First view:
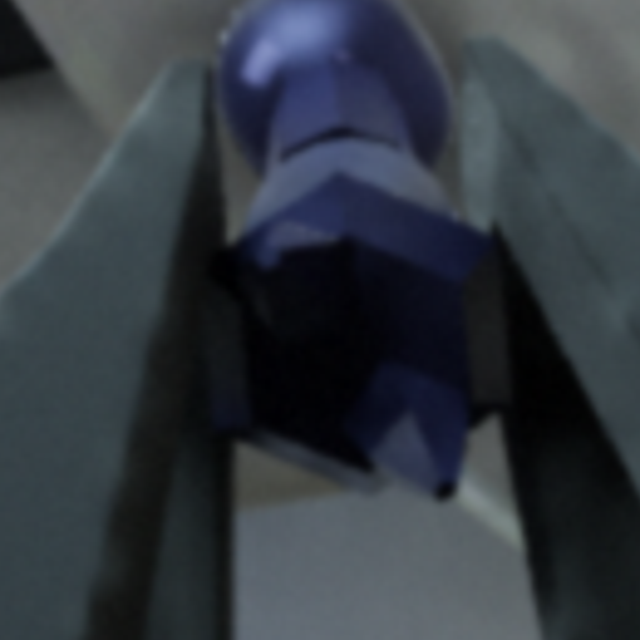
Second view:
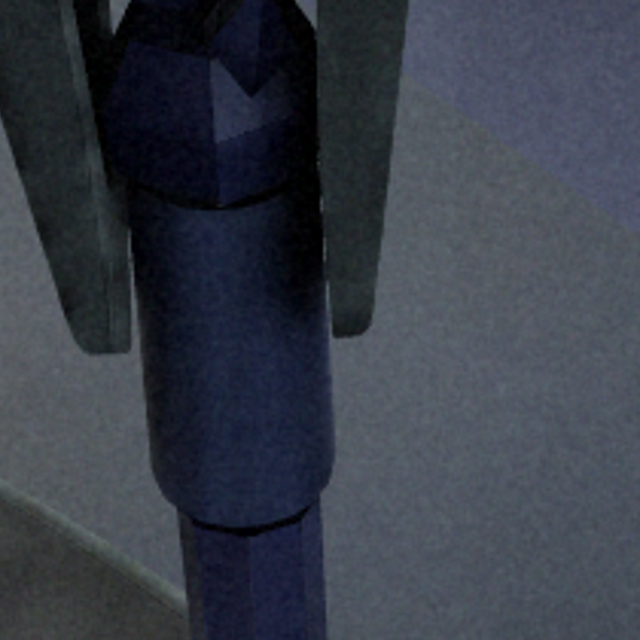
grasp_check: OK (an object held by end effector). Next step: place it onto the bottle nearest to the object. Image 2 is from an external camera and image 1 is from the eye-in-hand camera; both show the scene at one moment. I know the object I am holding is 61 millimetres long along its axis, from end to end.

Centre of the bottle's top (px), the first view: [344, 202]
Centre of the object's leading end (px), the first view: [350, 239]
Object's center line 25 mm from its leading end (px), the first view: [352, 280]
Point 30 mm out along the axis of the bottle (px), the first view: [349, 304]
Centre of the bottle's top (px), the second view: [247, 494]
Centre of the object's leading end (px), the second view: [243, 461]
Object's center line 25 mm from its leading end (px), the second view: [230, 283]
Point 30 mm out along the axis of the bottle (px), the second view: [232, 250]
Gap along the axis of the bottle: 2.2 mm
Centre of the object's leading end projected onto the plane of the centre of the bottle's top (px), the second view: [244, 477]
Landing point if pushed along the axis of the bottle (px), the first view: [350, 233]

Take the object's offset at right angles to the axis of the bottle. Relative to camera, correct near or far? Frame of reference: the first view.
Near

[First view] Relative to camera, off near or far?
Far

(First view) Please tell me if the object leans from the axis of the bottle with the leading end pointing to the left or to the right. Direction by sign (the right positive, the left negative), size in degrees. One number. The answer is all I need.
0

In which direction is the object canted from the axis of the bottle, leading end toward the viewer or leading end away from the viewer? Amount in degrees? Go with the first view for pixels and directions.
10 degrees away

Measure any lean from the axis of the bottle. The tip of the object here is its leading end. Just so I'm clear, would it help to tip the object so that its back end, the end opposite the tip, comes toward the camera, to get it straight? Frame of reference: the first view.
No

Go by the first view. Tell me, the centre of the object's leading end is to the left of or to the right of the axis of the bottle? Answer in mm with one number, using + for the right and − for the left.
0.4

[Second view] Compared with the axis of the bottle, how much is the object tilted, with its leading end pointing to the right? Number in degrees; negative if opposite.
0

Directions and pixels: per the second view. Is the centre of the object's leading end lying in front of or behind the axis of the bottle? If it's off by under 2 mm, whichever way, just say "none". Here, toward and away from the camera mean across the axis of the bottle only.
Behind
